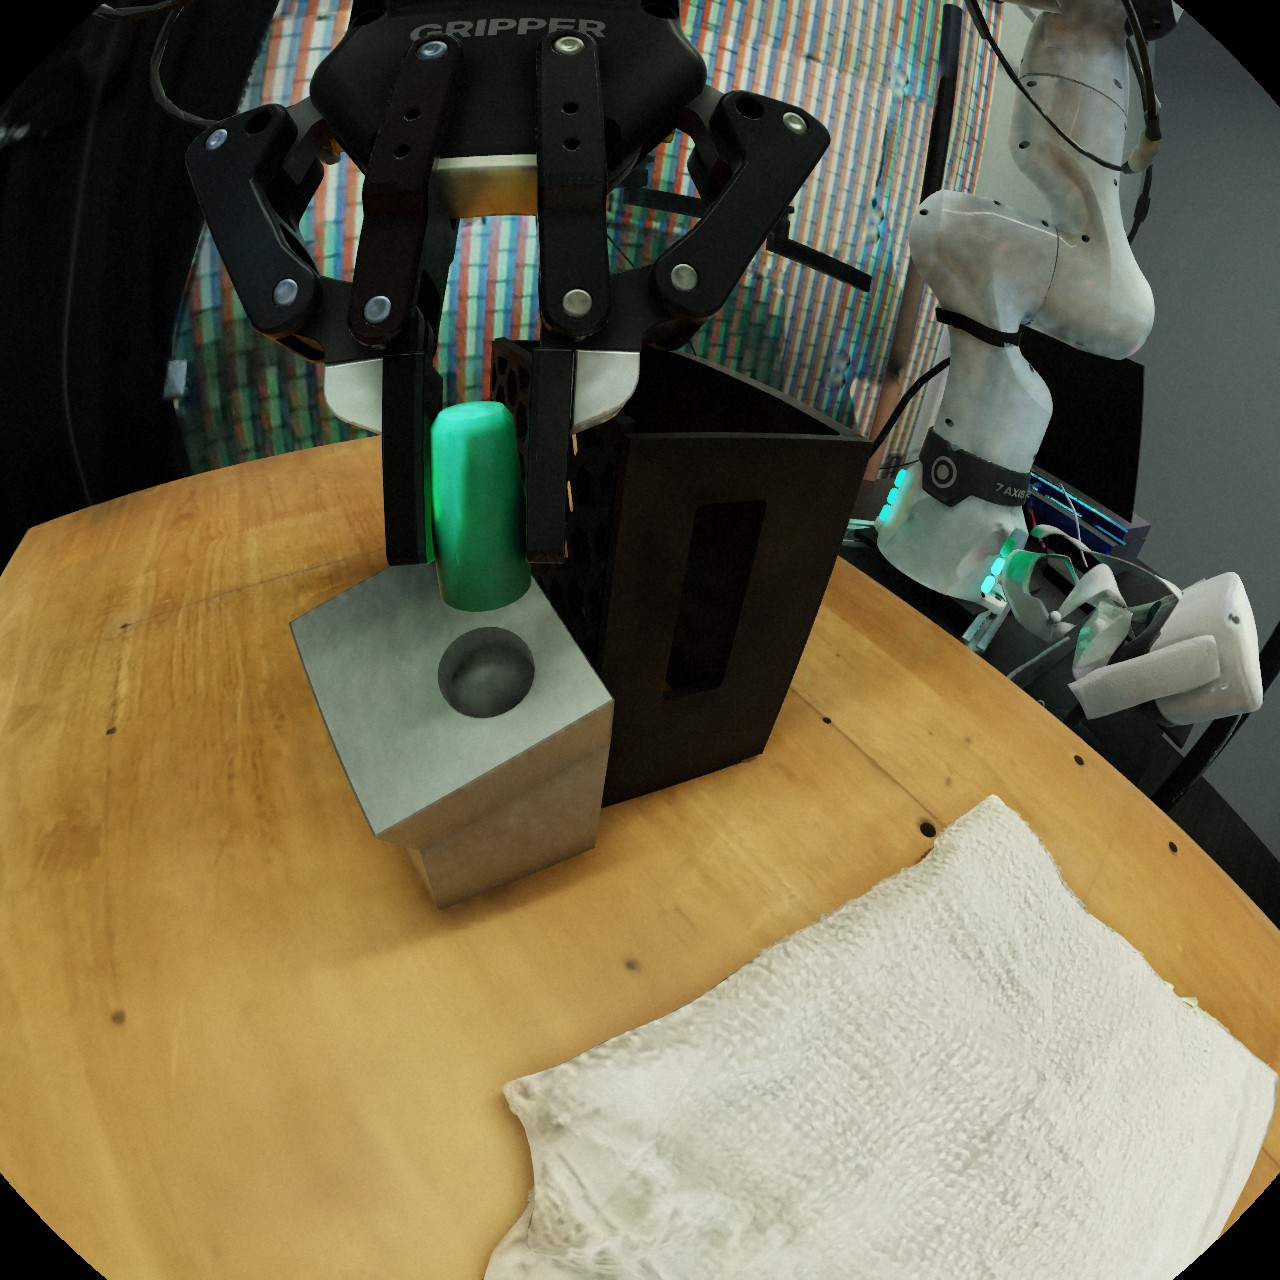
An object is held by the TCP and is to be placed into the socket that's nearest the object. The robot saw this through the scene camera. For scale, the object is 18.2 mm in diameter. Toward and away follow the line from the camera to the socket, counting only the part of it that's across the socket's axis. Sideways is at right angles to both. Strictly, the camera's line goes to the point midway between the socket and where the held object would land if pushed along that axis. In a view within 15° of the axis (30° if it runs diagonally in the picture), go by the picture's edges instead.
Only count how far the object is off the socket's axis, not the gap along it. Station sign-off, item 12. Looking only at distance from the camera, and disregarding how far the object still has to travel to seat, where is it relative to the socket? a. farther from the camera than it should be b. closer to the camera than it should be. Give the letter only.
a
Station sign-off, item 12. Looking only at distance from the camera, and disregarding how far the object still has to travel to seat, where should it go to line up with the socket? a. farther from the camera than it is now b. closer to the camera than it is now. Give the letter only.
b
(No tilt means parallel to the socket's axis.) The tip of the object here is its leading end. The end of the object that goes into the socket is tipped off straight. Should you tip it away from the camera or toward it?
away
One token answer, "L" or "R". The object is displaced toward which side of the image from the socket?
R
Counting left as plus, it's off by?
-7 mm
